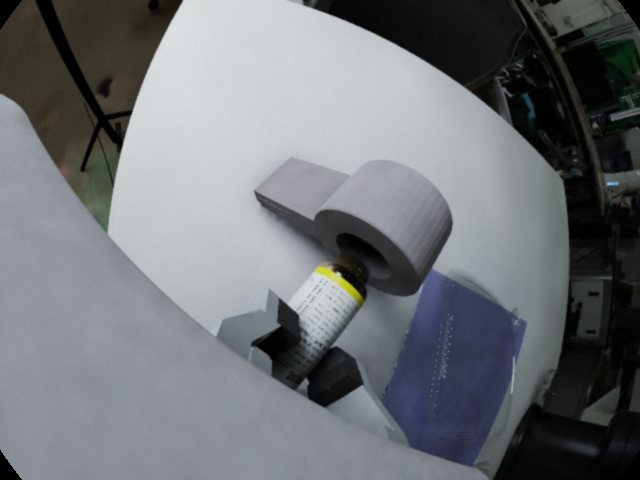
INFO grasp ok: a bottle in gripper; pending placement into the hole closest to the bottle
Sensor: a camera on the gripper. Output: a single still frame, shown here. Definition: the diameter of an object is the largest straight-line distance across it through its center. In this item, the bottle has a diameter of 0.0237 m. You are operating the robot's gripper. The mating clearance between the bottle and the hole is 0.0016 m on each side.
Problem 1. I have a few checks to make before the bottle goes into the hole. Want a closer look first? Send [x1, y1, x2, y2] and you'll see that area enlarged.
[240, 200, 470, 430]
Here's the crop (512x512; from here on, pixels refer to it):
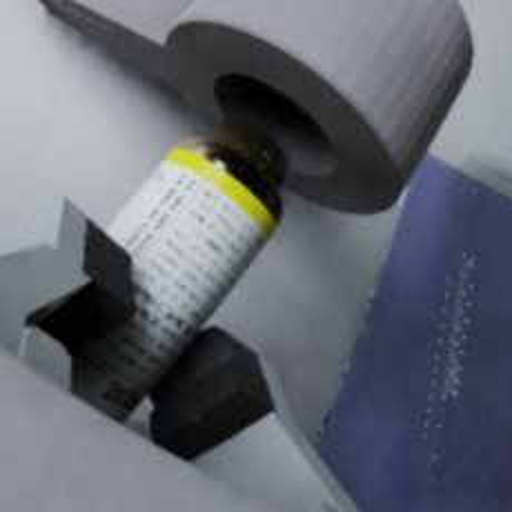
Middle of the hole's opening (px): (273, 127)
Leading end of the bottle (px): (257, 146)
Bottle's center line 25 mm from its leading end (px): (174, 253)
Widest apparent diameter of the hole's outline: 149 px
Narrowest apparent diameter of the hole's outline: 58 px
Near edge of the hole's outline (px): (293, 101)
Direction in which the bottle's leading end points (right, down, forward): [0.62, -0.72, 0.33]
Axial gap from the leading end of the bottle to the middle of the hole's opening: 3.0 mm
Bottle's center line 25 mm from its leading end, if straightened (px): (173, 252)
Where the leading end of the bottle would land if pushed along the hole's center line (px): (266, 135)
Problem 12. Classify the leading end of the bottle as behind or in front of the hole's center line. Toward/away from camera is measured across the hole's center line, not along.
Behind
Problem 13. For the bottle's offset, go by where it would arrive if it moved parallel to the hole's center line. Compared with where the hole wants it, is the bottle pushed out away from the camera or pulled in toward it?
Pushed out
